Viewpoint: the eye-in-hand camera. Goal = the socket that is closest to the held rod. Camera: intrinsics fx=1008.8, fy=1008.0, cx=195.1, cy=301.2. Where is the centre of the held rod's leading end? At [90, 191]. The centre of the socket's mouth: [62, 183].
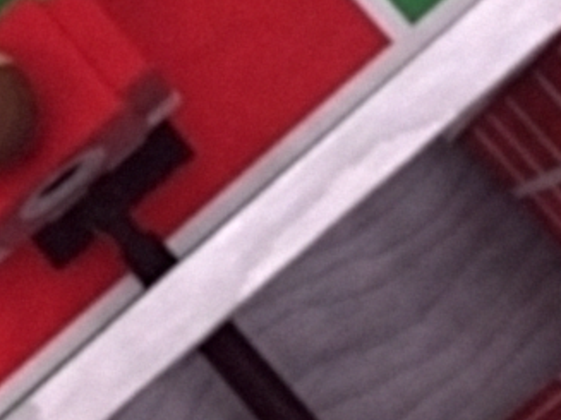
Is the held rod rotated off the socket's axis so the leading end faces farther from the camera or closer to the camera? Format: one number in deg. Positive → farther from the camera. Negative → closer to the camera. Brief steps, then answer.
If it were straight, the held rod would be seen about 78° from end-on
It's seen about 74° from end-on
Its rear end leans 78 - 74 = 4° closer to the camera, so its leading end points farther from the camera
So: 4

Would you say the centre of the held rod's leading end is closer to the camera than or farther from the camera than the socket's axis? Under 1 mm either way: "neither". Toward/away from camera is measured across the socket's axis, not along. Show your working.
Leading end at [90, 191], socket at [62, 183]
Gap along the axis ≈ 2.2 mm
Pushed straight in, it lands at [77, 176]
Its miss has a component of 4.6 px farther from the camera
Scale that way ≈ 2.0 px/mm
Offset = 4.6 / 2.0 = 2.3 mm
So: Farther

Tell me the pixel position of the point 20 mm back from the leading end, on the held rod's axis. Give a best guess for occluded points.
[204, 324]

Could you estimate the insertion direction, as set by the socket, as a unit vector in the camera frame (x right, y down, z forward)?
[-0.65, -0.76, 0.05]

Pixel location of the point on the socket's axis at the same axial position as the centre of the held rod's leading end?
[75, 198]

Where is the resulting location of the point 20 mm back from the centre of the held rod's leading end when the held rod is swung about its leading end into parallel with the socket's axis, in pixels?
[204, 325]
